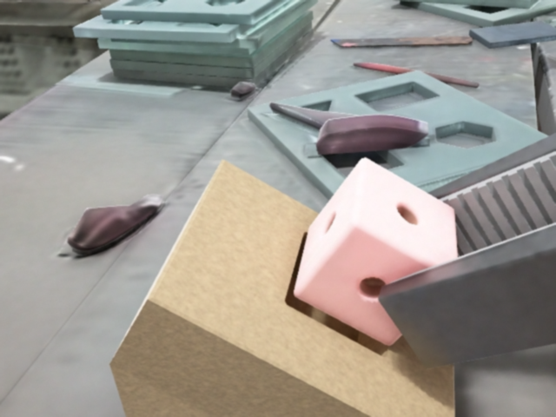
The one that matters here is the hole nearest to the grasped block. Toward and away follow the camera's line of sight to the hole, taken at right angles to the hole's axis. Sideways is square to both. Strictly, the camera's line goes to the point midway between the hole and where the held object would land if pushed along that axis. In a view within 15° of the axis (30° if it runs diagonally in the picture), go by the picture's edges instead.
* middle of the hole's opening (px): [343, 290]
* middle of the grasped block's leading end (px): [346, 284]
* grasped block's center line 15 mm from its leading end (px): [376, 250]
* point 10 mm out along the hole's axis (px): [363, 268]
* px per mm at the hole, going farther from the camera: 2.3
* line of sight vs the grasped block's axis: 52.9 deg
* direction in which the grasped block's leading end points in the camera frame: [-0.46, 0.67, 0.58]

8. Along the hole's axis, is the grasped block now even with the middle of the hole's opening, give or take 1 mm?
yes
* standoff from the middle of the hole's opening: 0 mm
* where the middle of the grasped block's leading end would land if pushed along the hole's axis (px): [346, 285]
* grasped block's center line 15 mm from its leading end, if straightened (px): [376, 250]

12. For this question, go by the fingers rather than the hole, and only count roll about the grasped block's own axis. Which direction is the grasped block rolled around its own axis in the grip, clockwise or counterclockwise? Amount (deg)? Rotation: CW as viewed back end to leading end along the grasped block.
7.8 deg counterclockwise

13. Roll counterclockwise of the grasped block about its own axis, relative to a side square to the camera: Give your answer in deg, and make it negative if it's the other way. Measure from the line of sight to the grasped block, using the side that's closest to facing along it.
21.4

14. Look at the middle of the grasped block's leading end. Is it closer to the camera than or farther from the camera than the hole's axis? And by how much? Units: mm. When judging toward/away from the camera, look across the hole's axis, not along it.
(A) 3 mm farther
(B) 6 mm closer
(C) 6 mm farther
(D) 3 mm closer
A
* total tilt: 0.6 deg
